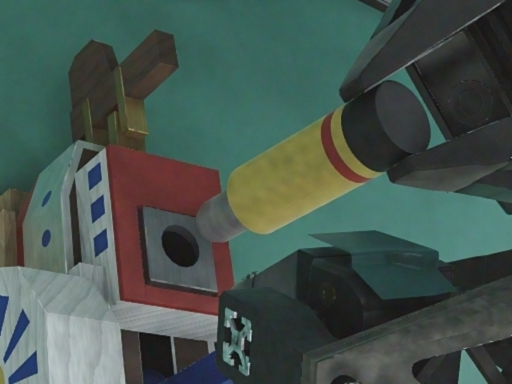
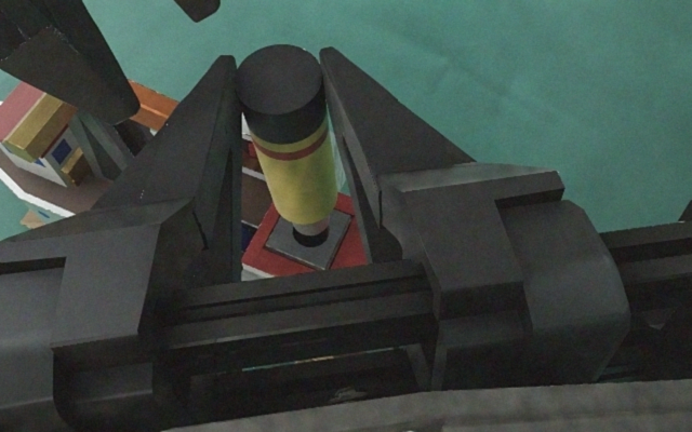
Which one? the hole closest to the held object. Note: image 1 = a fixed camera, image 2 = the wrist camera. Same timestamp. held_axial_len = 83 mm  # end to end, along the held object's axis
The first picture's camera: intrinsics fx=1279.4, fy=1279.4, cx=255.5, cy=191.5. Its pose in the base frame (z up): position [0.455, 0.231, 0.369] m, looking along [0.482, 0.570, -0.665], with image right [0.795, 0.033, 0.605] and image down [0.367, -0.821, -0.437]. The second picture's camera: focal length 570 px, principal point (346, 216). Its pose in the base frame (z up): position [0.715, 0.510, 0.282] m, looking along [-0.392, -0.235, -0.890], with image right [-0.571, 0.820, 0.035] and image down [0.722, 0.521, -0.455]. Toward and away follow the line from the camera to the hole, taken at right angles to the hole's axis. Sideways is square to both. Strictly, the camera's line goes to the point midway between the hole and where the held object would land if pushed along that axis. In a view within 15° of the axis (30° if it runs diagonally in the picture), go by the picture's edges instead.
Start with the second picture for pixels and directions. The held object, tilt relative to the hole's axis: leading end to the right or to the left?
right
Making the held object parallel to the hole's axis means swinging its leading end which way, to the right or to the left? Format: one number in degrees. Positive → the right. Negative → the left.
-5
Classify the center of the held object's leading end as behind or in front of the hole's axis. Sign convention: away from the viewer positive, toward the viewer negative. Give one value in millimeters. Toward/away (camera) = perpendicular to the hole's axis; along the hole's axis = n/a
-2.7
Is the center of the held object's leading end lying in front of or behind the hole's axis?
in front
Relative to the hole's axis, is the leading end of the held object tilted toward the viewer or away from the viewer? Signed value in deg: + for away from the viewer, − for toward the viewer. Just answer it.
1
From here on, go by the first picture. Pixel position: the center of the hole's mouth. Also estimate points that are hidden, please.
(180, 245)
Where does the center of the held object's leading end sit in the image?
(210, 224)
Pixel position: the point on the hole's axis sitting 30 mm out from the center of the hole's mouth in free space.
(236, 205)
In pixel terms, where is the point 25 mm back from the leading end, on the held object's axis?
(262, 195)
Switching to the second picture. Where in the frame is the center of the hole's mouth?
(310, 230)
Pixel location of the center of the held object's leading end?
(311, 221)
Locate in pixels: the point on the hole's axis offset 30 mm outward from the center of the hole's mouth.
(309, 194)
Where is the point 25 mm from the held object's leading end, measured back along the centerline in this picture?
(304, 190)
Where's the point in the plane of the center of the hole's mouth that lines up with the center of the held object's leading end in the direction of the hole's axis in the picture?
(312, 236)
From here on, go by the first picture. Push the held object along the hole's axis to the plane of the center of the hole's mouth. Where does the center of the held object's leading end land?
(185, 242)
